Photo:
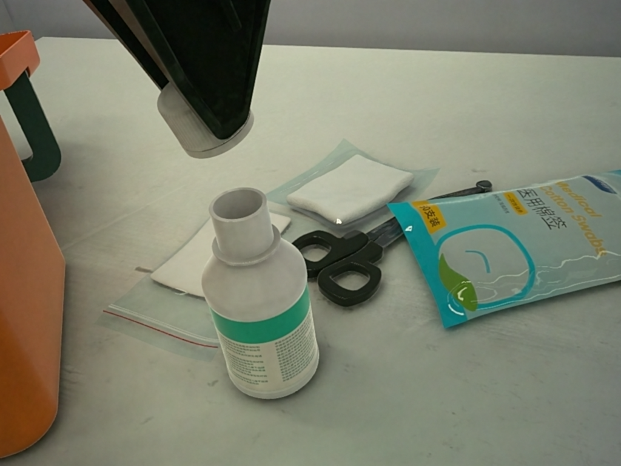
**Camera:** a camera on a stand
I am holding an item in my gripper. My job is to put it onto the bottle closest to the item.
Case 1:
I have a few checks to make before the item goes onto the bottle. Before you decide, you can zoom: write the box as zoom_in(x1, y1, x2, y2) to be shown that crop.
zoom_in(100, 80, 320, 300)
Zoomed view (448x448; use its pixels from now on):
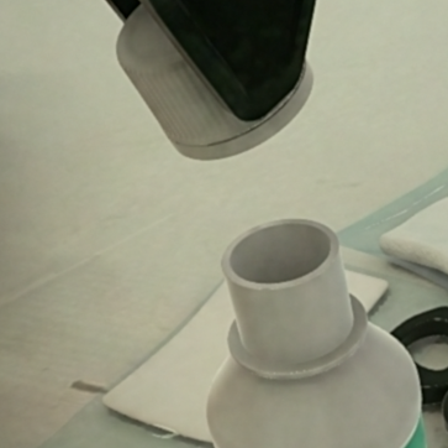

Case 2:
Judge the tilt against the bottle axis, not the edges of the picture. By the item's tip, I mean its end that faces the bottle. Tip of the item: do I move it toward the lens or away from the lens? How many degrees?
Toward the lens, 6°

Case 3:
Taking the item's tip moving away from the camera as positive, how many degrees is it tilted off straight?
6°

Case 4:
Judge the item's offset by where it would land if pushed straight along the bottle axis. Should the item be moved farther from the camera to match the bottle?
No

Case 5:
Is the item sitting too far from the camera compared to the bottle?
Yes

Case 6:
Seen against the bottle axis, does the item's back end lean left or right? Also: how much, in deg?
16° left

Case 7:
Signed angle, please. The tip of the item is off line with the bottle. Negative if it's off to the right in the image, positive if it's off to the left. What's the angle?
-16°
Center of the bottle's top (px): (280, 252)
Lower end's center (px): (241, 104)
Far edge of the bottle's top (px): (272, 220)
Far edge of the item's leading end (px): (230, 64)
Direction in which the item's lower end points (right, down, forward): [0.35, 0.62, 0.70]
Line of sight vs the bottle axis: 56°
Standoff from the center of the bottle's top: 30 mm
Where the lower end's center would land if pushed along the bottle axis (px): (274, 244)
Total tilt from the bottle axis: 17°
